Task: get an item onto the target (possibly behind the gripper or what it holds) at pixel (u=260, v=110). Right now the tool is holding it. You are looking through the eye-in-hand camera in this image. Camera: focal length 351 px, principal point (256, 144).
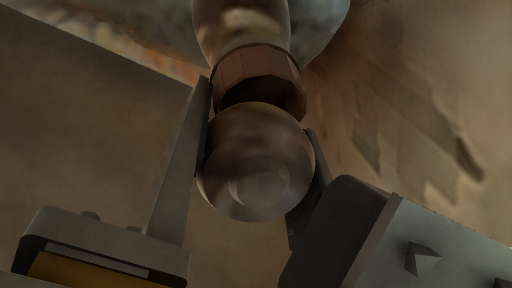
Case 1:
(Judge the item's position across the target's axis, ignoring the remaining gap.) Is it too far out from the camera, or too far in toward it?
Too far out from the camera, 9.9 mm.
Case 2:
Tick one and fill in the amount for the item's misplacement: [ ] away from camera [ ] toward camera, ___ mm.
Away from camera, 9.9 mm
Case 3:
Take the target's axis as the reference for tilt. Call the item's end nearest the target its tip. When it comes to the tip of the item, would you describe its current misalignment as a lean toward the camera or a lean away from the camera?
Away
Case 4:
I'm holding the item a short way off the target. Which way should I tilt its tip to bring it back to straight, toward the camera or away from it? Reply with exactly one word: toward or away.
toward
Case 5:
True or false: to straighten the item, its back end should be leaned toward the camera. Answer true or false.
false
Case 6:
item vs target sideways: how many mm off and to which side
6.6 mm, left
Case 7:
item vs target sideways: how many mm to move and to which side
6.6 mm, right
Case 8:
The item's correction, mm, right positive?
6.6 mm
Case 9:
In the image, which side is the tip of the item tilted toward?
Left
